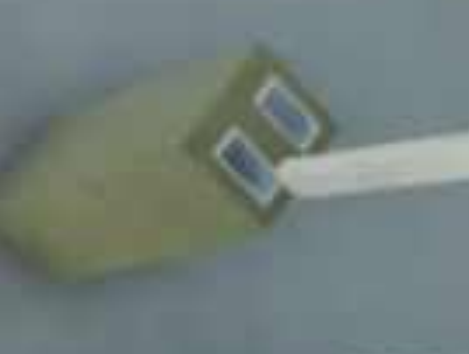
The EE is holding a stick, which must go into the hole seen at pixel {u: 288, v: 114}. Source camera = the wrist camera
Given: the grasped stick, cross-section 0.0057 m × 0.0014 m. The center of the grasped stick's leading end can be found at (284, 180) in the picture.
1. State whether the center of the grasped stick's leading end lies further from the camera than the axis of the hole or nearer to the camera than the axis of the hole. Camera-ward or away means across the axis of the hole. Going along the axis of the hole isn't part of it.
nearer

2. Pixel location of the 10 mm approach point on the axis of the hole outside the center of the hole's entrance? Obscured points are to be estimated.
(332, 100)

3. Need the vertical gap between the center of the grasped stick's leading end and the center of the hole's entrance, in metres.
0.0086 m

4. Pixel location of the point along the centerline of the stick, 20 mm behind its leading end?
(372, 168)

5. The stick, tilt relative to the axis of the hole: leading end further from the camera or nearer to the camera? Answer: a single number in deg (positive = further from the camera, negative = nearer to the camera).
6

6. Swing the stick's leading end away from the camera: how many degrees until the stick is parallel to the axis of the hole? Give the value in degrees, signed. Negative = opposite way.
-6

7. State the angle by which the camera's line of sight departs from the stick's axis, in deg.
32°

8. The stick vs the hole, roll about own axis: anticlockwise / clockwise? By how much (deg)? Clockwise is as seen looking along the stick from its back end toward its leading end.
0°

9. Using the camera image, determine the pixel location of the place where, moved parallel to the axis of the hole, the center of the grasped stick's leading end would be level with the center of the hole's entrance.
(245, 190)

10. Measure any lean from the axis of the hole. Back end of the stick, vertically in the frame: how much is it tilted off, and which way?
4°, down

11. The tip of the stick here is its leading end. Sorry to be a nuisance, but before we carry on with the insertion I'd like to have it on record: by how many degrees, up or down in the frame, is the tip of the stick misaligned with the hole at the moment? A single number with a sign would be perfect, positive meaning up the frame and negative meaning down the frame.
+4°

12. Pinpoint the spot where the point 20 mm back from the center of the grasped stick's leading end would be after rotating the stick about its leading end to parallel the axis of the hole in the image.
(383, 153)
